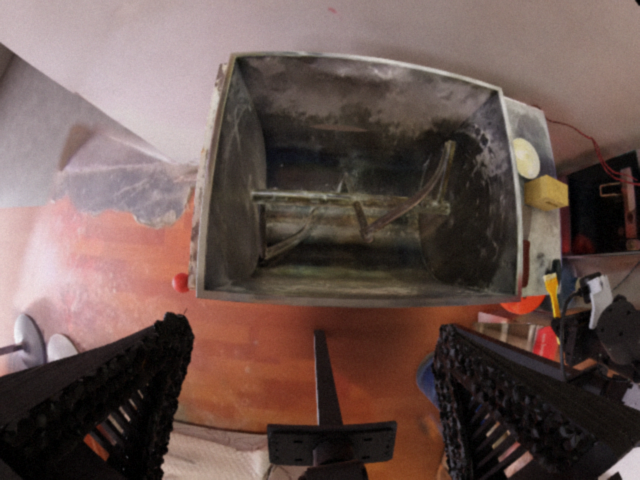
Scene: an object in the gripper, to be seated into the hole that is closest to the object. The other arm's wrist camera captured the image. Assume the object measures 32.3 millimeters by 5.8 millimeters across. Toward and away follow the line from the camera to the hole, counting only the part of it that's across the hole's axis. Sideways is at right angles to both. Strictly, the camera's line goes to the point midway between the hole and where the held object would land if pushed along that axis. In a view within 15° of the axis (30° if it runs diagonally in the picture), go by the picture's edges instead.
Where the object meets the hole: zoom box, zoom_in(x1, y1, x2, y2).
zoom_in(460, 170, 630, 340)
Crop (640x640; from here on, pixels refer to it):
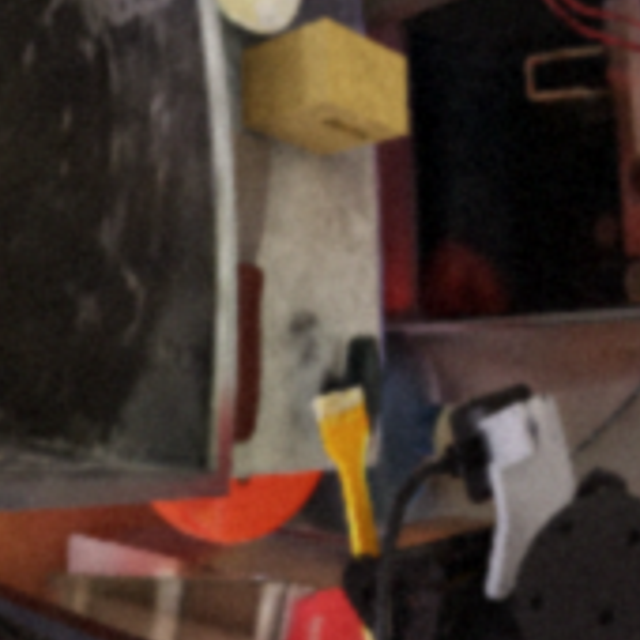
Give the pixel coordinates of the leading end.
(336, 392)
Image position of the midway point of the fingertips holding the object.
(355, 572)
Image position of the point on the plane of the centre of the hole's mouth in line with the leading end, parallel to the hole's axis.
(349, 127)
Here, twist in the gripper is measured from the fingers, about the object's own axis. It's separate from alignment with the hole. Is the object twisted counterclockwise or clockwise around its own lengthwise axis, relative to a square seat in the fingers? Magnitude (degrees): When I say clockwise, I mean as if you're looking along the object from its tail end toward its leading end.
Can't tell exactly from this view: probably between 15° clockwise and 14° counterclockwise. I'd look again from closer, or from another side.
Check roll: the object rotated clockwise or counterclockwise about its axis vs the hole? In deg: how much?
Can't tell exactly from this view: somewhere between 2° clockwise and 27° counterclockwise. I'd look again from closer, or from another side.
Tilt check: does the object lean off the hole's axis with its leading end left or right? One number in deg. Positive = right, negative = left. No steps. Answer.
-21
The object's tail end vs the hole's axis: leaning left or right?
right
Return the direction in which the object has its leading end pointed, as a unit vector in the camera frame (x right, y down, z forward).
[-0.08, -0.94, 0.34]
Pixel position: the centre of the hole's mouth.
(349, 129)
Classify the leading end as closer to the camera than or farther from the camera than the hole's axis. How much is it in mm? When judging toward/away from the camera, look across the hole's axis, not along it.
Hard to tell from this view: somewhere between 8.0 mm closer and 18.0 mm farther. A closer look or another angle would help.
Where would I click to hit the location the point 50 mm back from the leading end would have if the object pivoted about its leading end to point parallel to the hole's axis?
(321, 499)
